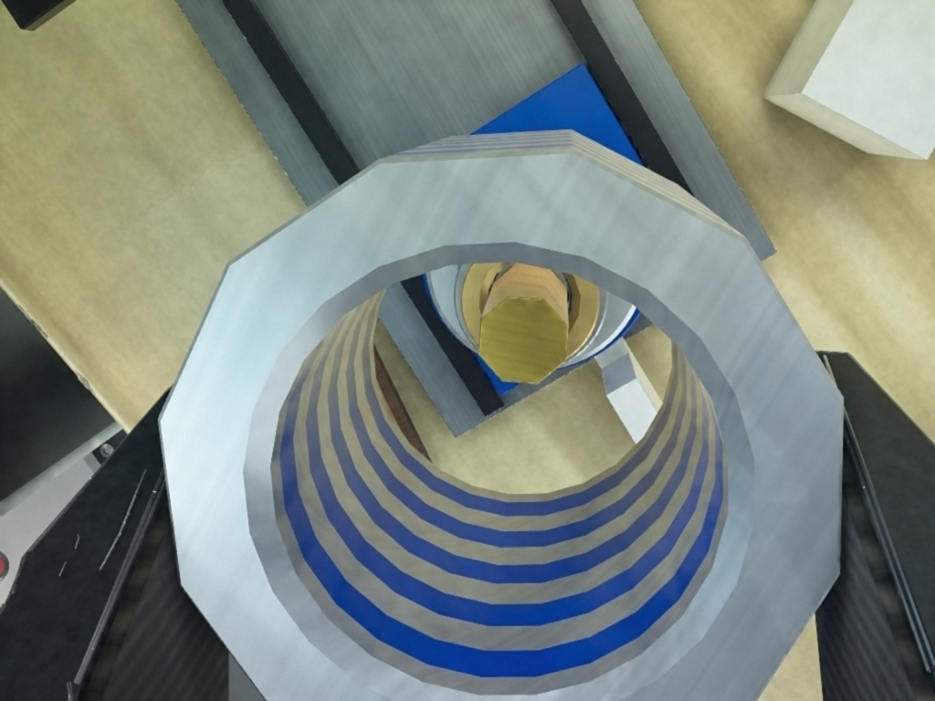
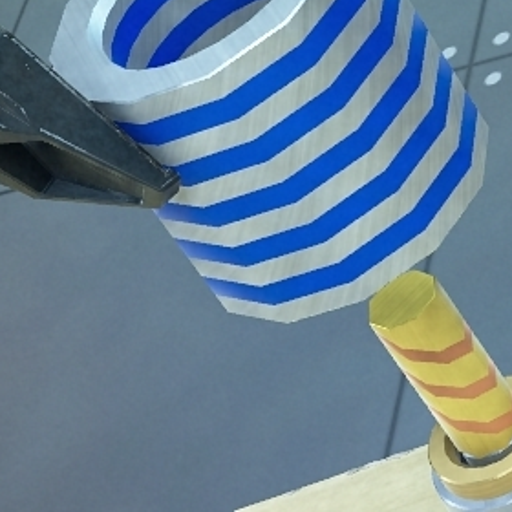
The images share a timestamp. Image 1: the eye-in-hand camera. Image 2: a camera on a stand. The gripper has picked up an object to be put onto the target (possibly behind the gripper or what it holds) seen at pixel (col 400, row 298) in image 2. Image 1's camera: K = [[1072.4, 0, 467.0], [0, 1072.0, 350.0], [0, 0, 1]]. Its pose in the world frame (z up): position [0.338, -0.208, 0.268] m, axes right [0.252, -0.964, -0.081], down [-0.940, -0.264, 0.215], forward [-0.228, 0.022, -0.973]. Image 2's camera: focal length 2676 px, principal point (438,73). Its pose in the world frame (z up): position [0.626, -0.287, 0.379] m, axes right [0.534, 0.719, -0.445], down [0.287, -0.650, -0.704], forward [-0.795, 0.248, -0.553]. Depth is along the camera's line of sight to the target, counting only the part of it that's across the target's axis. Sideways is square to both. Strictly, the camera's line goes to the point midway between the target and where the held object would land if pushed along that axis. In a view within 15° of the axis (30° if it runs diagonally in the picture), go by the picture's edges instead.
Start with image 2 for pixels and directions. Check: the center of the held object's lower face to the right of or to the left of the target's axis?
right

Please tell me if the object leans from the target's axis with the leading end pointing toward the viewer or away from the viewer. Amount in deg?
1 deg toward

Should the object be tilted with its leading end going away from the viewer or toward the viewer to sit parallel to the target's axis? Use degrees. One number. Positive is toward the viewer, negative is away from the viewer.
-1

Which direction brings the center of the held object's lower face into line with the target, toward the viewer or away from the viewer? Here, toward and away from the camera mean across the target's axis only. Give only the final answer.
away

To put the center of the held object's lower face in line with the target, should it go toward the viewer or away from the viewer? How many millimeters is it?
3.6 mm away

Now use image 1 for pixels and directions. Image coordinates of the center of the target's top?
(523,341)

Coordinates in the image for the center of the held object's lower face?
(521,350)

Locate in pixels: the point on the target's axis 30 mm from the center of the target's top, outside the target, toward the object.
(514,401)

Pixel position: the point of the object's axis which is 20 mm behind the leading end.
(512,400)

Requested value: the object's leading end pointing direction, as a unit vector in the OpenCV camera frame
[0.09, -0.23, 0.97]

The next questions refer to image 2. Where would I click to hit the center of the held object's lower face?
(345,202)

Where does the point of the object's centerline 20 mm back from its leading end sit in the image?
(280,105)

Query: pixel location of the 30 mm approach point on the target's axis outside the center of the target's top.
(307,163)

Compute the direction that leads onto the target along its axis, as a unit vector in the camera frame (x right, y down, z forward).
[0.45, 0.70, 0.55]

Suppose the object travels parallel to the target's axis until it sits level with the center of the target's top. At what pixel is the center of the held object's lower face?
(416,305)

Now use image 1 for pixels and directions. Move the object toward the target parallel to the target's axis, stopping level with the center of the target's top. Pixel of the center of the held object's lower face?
(527,311)

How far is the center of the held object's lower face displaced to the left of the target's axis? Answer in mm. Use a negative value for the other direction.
-0.5

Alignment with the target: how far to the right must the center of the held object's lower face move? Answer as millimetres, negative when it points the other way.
-0.5
